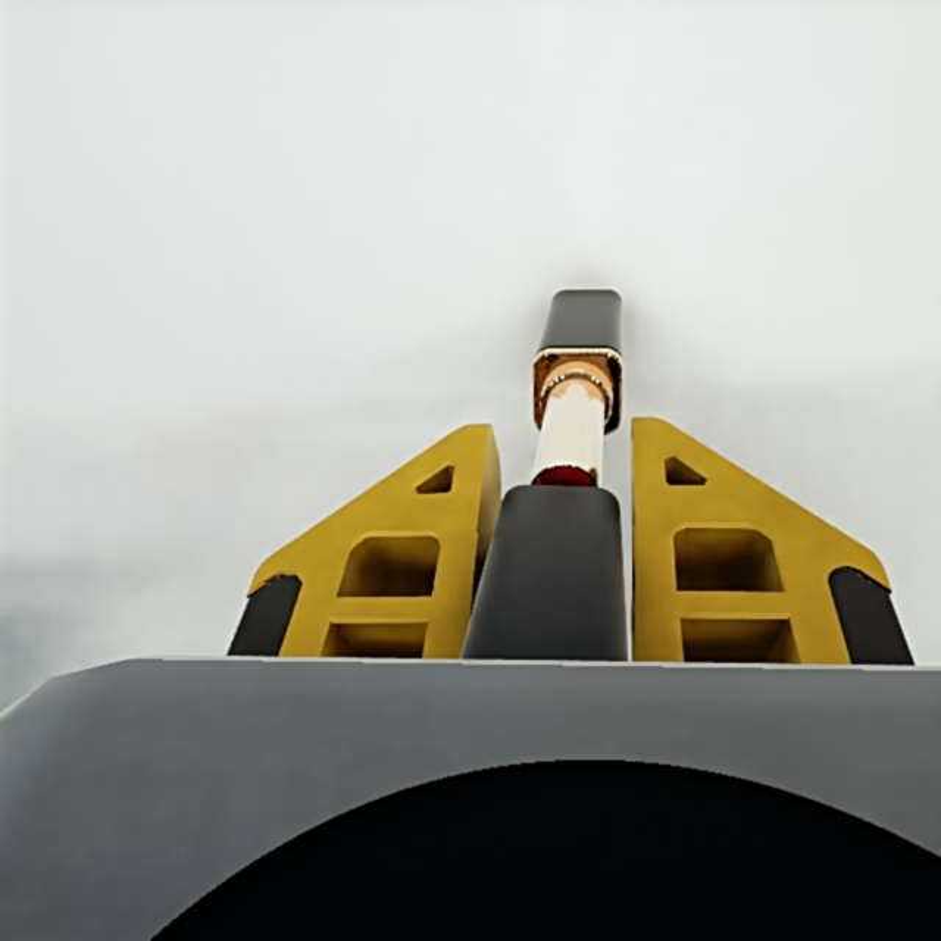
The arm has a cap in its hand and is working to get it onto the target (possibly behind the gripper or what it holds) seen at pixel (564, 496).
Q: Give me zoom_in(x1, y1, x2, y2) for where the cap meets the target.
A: zoom_in(390, 430, 720, 760)
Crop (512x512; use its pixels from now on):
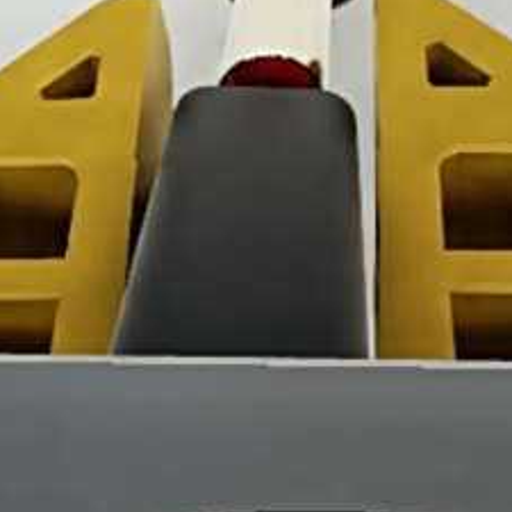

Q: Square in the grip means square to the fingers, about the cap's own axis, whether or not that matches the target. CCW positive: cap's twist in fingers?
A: -3°

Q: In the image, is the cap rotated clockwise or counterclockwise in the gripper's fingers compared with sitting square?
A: clockwise

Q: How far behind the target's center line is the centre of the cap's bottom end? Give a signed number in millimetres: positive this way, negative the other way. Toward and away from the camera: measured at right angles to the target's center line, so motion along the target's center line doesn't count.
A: 5

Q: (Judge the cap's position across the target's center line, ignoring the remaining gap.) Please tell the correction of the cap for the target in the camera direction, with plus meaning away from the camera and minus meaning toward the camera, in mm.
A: -5 mm

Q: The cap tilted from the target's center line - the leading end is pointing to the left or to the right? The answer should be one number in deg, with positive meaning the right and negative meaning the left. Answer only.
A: -1

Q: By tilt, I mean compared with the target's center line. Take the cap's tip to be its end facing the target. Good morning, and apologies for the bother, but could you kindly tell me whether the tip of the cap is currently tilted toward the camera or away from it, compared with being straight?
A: Away

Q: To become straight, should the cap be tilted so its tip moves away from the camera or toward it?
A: It should be tilted so its tip moves toward the camera.

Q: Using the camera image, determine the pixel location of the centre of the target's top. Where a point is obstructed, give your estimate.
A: [270, 103]

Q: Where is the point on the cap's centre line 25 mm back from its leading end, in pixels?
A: [246, 334]

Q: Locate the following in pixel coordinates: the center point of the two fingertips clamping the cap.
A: [266, 3]

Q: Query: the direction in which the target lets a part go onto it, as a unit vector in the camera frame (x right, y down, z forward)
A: [0.15, -0.41, 0.90]

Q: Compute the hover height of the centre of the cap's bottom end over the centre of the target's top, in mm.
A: 4 mm

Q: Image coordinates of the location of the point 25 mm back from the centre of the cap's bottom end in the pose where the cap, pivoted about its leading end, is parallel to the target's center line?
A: [239, 356]

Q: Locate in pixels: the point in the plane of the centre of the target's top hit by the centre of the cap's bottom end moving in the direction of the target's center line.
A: [265, 151]

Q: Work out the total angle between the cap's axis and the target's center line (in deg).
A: 4°
